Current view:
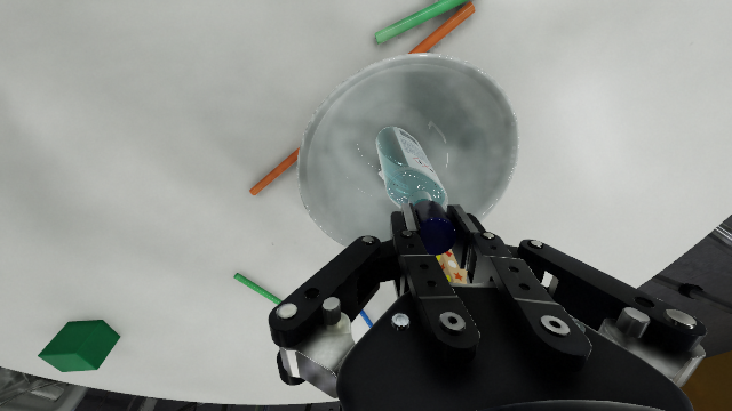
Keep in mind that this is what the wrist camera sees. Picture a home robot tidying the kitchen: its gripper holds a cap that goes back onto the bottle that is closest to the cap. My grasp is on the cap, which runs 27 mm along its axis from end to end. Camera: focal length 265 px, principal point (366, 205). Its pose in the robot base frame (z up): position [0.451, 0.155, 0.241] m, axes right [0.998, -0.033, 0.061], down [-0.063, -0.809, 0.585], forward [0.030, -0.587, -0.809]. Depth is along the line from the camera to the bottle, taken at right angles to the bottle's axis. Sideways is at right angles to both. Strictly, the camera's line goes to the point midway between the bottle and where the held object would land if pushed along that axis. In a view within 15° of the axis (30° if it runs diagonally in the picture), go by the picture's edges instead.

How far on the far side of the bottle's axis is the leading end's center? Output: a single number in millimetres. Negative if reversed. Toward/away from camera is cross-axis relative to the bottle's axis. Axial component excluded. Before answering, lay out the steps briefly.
Leading end at (426, 217), bottle at (419, 200)
Gap along the axis ≈ 13.5 mm
Pushed straight on, it lands at (421, 204)
Its miss has a component of 5.1 px farther from the camera
Scale that way ≈ 1.15 px/mm
Offset = 5.1 / 1.15 = 4.4 mm
Answer: 4.4

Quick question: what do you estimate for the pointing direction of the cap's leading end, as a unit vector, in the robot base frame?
[0.08, -0.21, -0.97]

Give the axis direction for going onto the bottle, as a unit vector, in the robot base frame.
[0.00, 0.00, -1.00]

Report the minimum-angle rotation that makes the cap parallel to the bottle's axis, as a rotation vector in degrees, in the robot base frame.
[12, 5, 0]

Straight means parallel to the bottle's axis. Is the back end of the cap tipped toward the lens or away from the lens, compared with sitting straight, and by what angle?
Toward the lens, 13°

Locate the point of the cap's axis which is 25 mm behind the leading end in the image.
(434, 236)

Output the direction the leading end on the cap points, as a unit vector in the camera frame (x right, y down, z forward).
[0.03, -0.40, 0.92]

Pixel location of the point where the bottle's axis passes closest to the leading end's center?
(424, 212)
